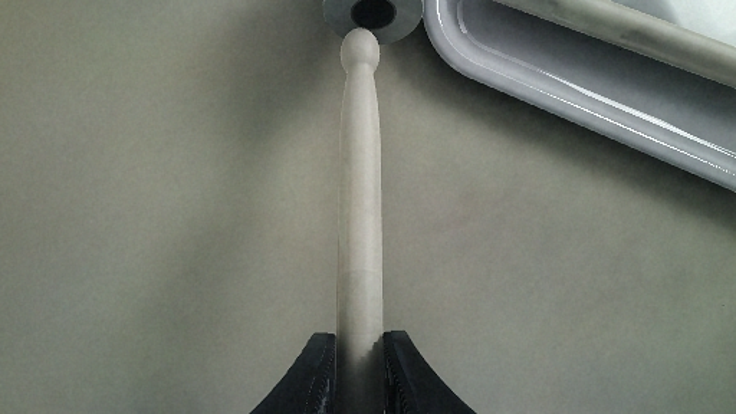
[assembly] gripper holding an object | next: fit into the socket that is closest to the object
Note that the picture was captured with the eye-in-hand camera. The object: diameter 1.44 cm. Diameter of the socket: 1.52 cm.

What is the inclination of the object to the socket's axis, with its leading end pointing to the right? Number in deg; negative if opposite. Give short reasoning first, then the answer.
Leading end at (360, 31)
50 mm back along its center line: (360, 156)
If it were straight, that would be at (360, 157)
The difference has a component of 0.7 px to the left
At about 2.95 px/mm, that's 0.7 / 2.95 = 0.2 mm
Its back end leans asin(0.2 / 50) = 0° that way
Final answer: 0
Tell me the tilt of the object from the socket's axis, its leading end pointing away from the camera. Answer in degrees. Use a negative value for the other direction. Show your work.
Leading end at (360, 31)
50 mm back along its center line: (360, 156)
If it were straight, that would be at (360, 157)
The difference has a component of 0.5 px nearer to the camera
At about 1.13 px/mm, that's 0.5 / 1.13 = 0.4 mm
Its back end leans asin(0.4 / 50) = 0° that way
Final answer: 0
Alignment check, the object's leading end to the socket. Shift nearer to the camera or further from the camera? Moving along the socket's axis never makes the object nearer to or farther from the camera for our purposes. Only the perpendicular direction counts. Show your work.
Leading end at (360, 31), socket at (373, 13)
Gap along the axis ≈ 3.1 mm
Pushed straight in, it lands at (360, 24)
Its miss has a component of 10.7 px further from the camera
Scale that way ≈ 1.94 px/mm
Offset = 10.7 / 1.94 = 5.5 mm
Final answer: Nearer
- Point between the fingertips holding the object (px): (359, 363)
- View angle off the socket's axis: 49°
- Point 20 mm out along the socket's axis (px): (374, 62)
